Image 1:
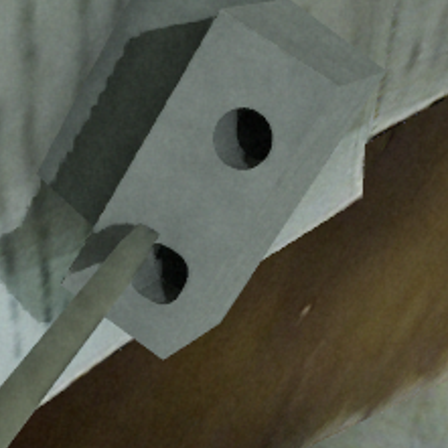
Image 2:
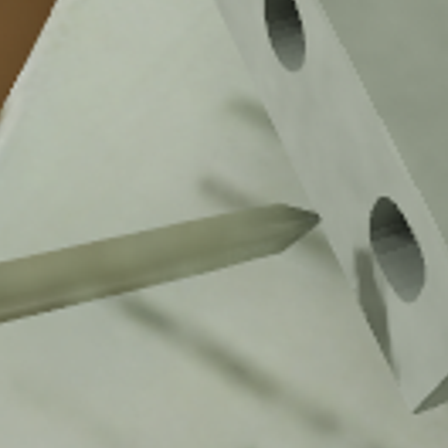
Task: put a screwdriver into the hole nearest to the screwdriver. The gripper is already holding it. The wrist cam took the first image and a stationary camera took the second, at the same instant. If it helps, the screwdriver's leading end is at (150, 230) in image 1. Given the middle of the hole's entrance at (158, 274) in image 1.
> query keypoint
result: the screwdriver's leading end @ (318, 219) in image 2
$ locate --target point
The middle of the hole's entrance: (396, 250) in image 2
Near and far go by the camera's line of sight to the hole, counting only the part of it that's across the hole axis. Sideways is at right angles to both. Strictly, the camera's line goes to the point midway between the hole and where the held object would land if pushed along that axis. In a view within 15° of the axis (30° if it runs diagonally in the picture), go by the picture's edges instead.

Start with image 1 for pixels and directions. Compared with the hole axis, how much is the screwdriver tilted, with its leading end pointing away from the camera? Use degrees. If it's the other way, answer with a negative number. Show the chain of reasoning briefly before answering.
Leading end at (150, 230)
50 mm back along its center line: (79, 320)
If it were straight, that would be at (29, 284)
The difference has a component of 27.5 px towards the camera
At about 5.77 px/mm, that's 27.5 / 5.77 = 4.8 mm
Its rear end leans asin(4.8 / 50) = 6° that way, so its leading end points away from the camera
Final answer: 6
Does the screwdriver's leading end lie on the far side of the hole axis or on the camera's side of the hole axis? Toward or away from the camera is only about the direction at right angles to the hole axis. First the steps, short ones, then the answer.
Image 1: leading end at (150, 230), hole at (158, 274)
Image 2: leading end at (318, 219), hole at (396, 250)
Let g be the gap along the axis, d the offset away from image 1's camera, and s the offset downward in image 1
s ≈ -7.9 mm
In image 1 it looks -2.3 mm out along the axis: 0.41 g + 0.91 d + 0.03 s = -2.3
In image 2 it looks 6.8 mm out along the axis: 0.91 g + 0.09 d - 0.4 s = 6.8
Solving: g = 4.4 mm, d = -4.3 mm
Final answer: camera's side
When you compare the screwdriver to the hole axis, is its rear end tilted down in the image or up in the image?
down
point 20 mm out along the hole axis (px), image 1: (116, 296)
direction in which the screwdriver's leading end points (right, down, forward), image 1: [0.35, -0.40, 0.85]
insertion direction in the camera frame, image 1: [0.50, -0.29, 0.82]
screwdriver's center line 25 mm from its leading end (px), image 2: (108, 268)
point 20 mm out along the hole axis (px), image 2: (220, 308)
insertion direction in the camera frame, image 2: [0.91, -0.26, 0.31]
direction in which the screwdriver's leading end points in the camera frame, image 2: [0.86, -0.17, 0.47]
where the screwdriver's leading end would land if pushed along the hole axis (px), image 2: (354, 207)
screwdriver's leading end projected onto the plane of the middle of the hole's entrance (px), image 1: (159, 226)
